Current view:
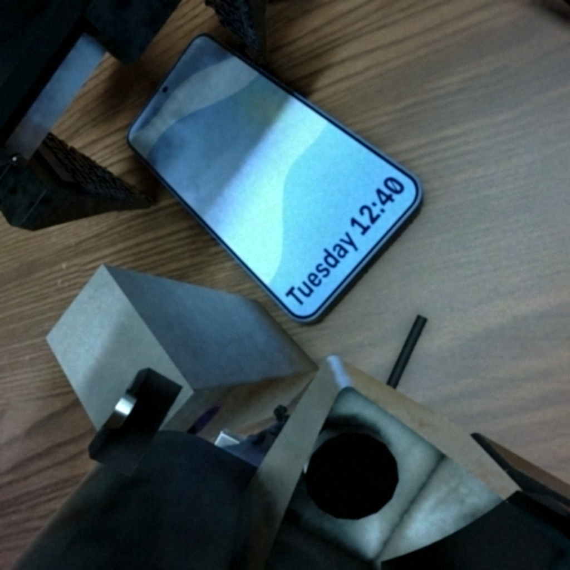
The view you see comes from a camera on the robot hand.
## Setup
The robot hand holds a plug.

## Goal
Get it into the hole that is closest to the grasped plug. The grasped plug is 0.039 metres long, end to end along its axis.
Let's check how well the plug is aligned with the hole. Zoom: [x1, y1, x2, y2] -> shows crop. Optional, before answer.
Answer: [150, 370, 250, 470]
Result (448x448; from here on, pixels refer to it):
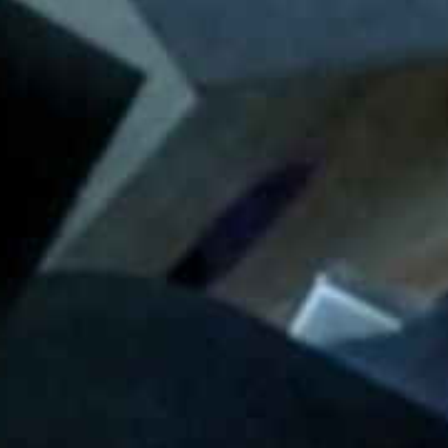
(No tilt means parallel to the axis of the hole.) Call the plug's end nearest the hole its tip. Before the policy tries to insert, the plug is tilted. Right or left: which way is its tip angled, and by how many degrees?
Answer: Left, 26 degrees
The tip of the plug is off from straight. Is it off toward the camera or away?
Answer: toward
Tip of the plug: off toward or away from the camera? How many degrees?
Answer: Toward, 23°
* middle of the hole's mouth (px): [230, 237]
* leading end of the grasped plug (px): [293, 316]
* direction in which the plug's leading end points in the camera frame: [-0.86, -0.49, -0.13]
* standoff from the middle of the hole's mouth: 6.0 mm
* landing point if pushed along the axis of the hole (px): [236, 234]
